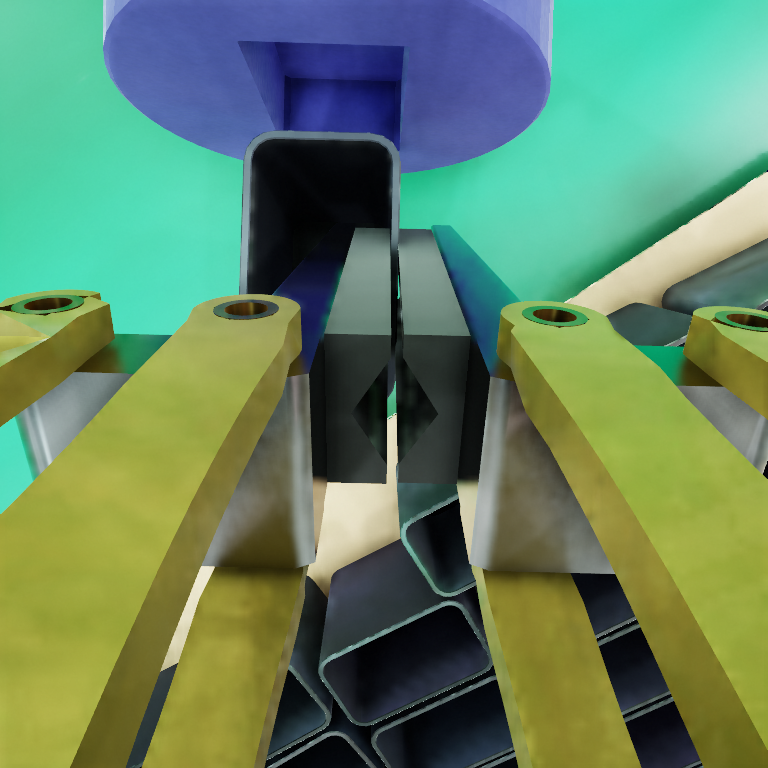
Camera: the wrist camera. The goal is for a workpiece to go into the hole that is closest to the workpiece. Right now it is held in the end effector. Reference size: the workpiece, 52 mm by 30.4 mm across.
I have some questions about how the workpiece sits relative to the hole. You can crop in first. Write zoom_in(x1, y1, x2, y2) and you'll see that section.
zoom_in(120, 0, 470, 350)
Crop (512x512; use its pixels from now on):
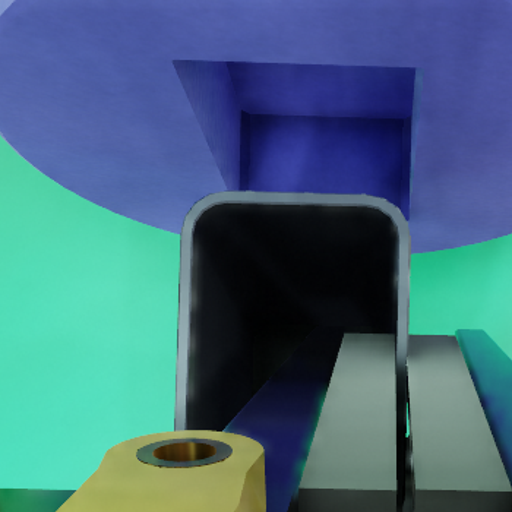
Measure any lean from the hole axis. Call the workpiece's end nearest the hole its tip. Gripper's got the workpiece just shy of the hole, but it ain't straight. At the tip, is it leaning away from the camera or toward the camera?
Away
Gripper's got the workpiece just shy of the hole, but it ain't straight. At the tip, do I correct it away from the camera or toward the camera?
Toward
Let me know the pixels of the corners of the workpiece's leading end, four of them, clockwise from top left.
[197, 188], [395, 193], [391, 320], [256, 316]
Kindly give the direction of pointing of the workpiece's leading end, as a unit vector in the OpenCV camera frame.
[0.02, -1.00, 0.03]
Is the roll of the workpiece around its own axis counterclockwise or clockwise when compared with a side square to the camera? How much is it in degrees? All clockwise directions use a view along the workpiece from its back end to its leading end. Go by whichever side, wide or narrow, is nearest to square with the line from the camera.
Counterclockwise, 5°
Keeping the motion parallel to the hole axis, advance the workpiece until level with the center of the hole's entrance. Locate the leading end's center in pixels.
[315, 159]
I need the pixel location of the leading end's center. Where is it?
[313, 266]
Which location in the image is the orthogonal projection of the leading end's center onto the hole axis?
[311, 265]
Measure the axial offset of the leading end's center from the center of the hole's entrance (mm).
17.2 mm
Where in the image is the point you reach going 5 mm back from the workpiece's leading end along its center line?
[312, 297]
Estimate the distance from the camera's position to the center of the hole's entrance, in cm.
15.1 cm
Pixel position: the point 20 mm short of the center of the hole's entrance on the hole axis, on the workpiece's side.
[310, 283]
